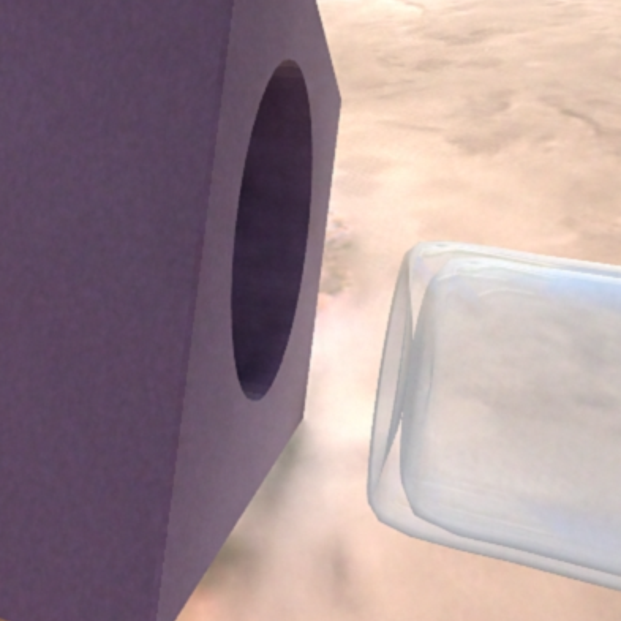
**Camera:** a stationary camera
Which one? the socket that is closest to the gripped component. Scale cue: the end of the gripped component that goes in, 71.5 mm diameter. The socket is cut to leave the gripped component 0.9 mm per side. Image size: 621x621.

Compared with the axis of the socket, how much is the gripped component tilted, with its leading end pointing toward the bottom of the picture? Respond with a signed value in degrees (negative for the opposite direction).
-2
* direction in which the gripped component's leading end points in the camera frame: [-0.96, -0.16, 0.24]
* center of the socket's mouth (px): [282, 233]
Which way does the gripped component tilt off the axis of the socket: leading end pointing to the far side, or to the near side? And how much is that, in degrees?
near side, 3°
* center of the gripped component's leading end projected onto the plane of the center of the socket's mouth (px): [287, 355]
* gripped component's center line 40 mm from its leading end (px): [558, 407]
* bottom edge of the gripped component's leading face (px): [365, 502]
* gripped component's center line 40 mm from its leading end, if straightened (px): [562, 402]
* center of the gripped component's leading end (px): [386, 372]
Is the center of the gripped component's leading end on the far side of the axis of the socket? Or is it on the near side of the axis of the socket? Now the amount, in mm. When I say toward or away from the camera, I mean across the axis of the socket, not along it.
far side, 28.3 mm
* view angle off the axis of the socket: 78°
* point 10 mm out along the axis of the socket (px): [327, 238]
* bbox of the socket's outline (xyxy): [231, 59, 312, 401]
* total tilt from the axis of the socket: 4°
